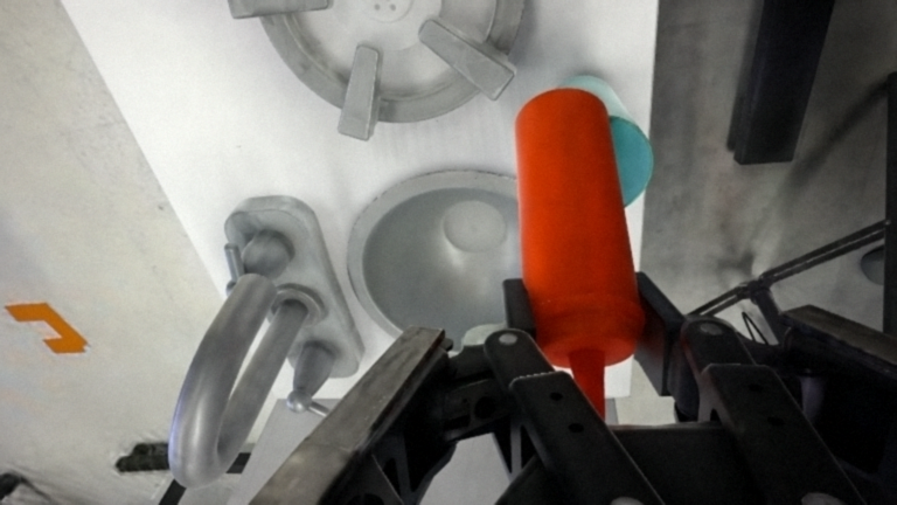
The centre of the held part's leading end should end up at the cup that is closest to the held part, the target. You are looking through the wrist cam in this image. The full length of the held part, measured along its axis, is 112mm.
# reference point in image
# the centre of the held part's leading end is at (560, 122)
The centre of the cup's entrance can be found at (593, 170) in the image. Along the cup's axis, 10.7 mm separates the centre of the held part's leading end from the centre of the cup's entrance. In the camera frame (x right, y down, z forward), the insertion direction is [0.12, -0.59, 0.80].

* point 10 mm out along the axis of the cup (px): (595, 181)
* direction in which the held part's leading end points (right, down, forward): [0.04, -0.85, 0.53]
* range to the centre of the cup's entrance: 23.0 cm
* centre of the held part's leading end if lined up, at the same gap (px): (595, 182)
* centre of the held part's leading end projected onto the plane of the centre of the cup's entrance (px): (559, 112)
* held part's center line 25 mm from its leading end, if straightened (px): (564, 151)

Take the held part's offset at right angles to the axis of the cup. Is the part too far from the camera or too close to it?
Too close to the camera, by 28.6 mm.

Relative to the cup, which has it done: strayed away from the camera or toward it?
toward

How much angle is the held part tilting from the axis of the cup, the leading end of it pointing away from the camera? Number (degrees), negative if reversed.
-21

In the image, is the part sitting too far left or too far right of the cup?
Left
